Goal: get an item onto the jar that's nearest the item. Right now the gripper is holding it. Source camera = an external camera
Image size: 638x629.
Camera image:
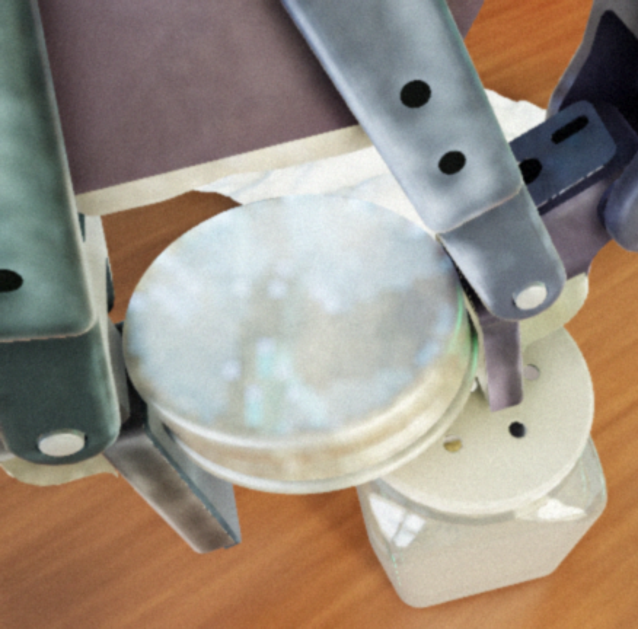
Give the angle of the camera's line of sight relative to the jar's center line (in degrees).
23
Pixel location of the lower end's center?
(318, 352)
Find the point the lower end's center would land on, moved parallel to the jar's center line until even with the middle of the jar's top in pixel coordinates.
(329, 387)
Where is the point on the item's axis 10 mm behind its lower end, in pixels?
(300, 308)
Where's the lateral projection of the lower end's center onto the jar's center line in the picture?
(469, 350)
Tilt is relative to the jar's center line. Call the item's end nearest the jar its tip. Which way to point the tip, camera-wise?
Away from the camera.
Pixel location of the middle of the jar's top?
(467, 384)
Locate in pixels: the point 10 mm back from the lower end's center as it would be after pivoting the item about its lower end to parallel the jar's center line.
(308, 319)
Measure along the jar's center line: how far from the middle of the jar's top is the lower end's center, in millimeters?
13.1 mm
